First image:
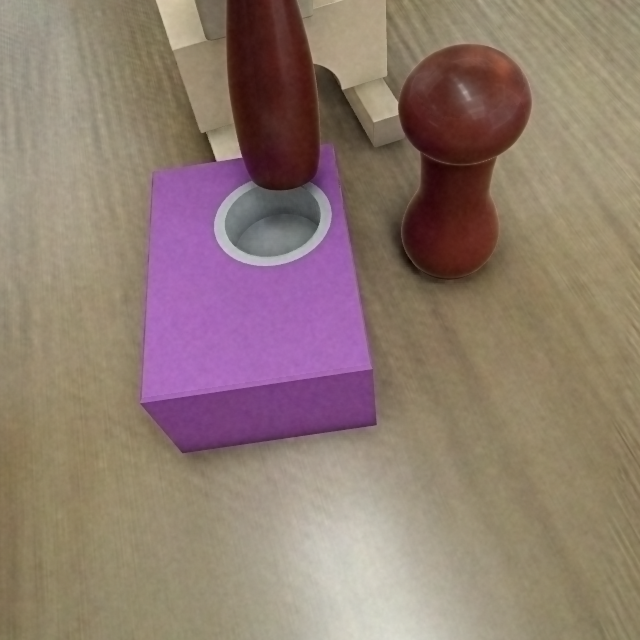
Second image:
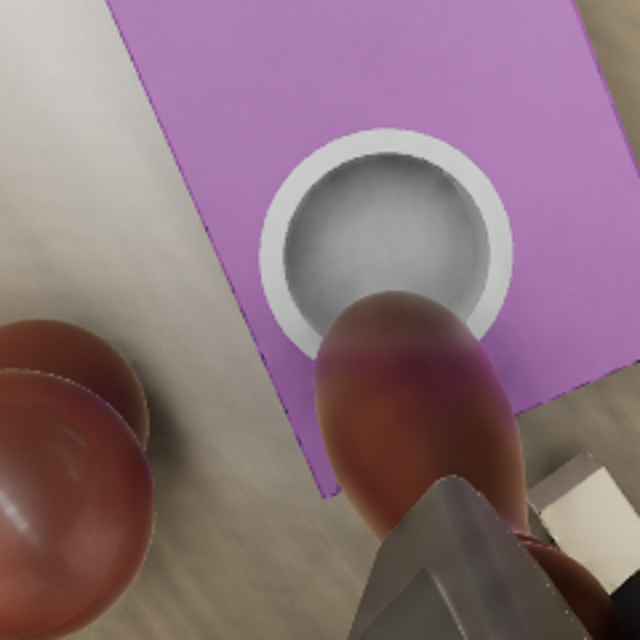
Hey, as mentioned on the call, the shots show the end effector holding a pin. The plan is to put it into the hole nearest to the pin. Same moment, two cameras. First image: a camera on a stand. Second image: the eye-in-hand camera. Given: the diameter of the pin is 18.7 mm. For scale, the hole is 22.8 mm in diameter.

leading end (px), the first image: (283, 171)
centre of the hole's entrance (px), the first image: (272, 218)
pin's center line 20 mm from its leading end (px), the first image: (273, 91)
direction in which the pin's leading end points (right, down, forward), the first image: [0.07, 0.69, 0.72]
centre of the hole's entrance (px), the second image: (387, 256)
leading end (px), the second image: (392, 360)
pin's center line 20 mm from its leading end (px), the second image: (420, 433)
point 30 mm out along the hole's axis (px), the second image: (425, 292)
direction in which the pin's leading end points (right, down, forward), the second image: [-0.19, -0.33, 0.92]
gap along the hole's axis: 4 mm
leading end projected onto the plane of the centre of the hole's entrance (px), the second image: (387, 354)
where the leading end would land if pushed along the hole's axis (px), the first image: (286, 185)
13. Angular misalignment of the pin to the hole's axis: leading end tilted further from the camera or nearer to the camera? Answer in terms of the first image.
nearer
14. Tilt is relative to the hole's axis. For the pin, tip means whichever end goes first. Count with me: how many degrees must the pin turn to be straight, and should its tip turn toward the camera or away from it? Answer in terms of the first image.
10.7 degrees, away from the camera.
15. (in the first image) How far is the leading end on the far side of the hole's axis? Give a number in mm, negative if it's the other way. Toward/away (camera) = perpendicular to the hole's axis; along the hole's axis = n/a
9
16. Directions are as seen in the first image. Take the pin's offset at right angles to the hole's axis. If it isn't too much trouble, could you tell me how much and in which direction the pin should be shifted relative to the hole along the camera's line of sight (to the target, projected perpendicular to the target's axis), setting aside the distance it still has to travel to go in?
9 mm toward the camera
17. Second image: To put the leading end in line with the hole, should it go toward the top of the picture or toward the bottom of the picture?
up
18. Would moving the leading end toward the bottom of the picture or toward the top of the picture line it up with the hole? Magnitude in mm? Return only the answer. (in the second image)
11 mm up
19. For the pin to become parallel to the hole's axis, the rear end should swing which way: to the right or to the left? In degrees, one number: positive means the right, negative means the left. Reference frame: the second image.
-1.2
